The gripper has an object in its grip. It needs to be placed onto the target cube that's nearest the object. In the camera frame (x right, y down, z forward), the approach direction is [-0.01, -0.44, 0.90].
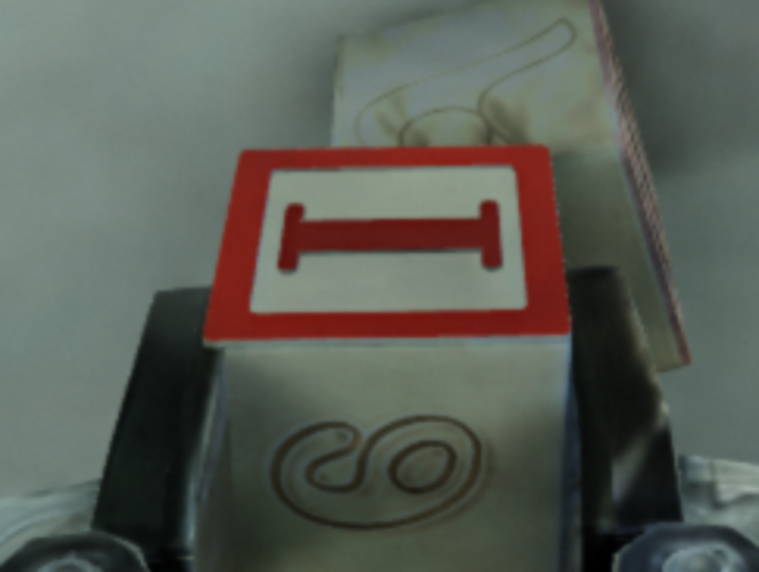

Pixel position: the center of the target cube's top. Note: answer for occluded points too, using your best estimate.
(514, 291)

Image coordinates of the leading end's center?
(394, 279)

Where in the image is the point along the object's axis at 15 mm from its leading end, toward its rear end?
(393, 377)

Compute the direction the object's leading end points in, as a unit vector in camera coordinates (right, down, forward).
[0.00, -0.37, 0.93]

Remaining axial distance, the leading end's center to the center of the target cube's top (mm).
2.4 mm

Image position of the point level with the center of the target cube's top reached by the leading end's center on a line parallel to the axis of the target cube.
(394, 263)

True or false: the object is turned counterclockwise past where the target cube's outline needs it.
False

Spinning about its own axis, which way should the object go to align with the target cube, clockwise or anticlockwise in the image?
It should go anticlockwise.

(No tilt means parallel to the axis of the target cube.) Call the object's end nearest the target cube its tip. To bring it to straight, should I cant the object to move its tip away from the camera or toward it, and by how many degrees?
Tip toward the camera, 5°

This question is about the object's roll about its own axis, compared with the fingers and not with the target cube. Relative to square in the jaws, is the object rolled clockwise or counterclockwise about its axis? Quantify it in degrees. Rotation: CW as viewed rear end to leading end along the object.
2° clockwise

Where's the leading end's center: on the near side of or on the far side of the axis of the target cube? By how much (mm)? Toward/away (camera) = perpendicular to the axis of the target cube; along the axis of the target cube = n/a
4.3 mm to the near side

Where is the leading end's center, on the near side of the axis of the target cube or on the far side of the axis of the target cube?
Near side

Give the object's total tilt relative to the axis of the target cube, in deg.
5
